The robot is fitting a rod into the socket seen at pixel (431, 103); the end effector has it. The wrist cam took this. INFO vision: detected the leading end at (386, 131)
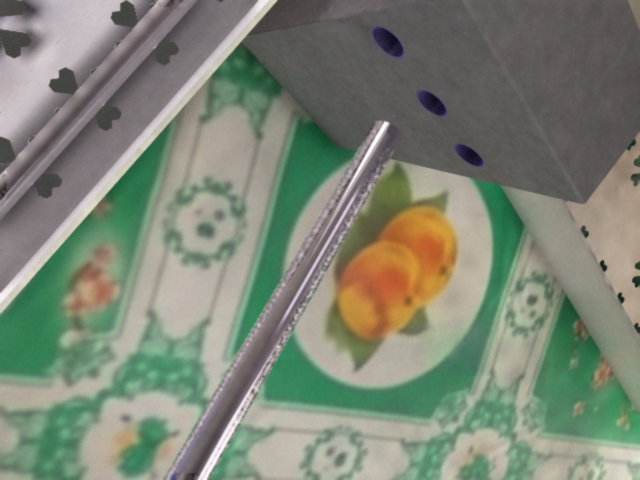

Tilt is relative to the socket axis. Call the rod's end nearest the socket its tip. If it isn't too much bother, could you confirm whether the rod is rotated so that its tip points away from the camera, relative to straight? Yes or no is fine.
Yes

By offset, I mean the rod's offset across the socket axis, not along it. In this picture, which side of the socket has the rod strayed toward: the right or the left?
It has strayed toward the left.

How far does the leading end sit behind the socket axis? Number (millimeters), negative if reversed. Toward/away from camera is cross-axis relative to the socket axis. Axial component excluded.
-9.1

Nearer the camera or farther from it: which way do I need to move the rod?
Farther from it.

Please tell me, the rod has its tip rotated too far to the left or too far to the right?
Too far to the left.

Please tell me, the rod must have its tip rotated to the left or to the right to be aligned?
To the right.
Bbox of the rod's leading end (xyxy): [372, 120, 401, 142]
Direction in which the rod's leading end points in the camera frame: [0.48, -0.82, 0.31]
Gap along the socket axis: 16.5 mm
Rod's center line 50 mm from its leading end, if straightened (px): (249, 298)
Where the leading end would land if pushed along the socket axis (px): (429, 79)
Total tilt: 15°
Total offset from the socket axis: 10.0 mm
